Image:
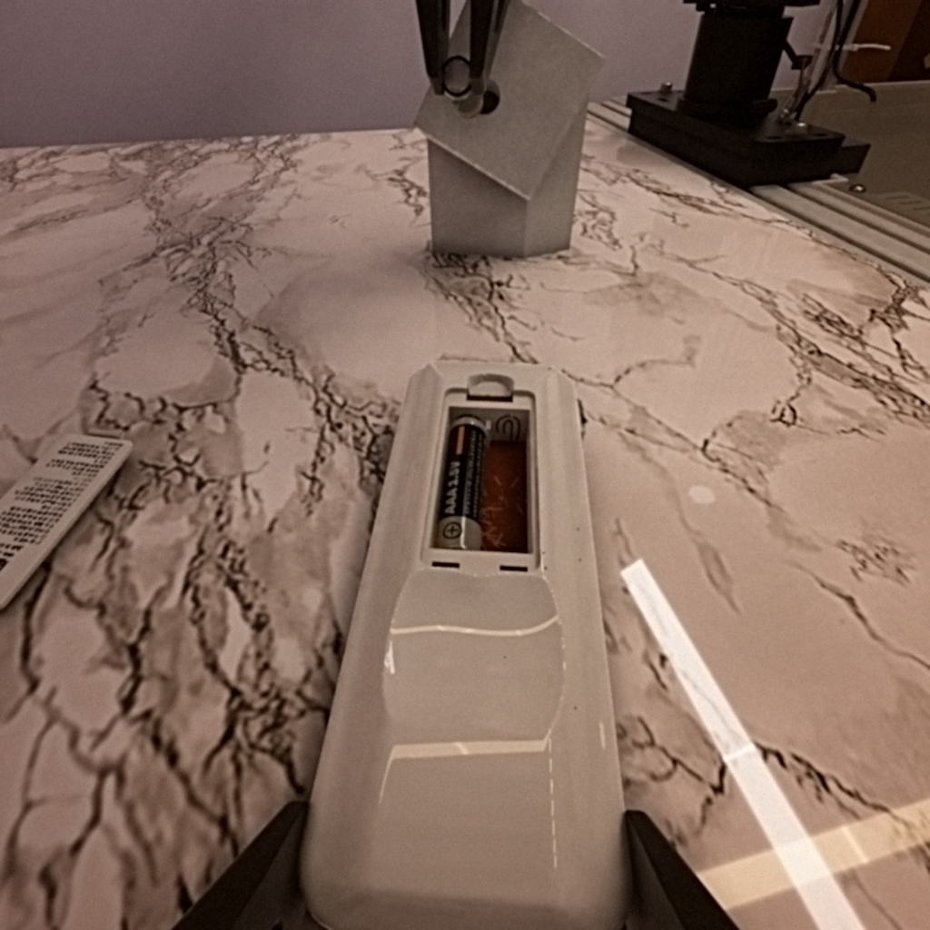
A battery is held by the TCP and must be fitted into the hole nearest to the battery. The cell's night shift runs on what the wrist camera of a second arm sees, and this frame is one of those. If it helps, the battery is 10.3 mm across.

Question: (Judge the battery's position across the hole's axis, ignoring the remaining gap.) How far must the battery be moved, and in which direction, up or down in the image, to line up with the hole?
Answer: 5 mm up
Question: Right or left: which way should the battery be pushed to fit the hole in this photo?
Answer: It should be pushed to the right.
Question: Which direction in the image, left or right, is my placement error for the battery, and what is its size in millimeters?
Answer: Left, 5 mm
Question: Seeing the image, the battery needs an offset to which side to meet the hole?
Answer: The right
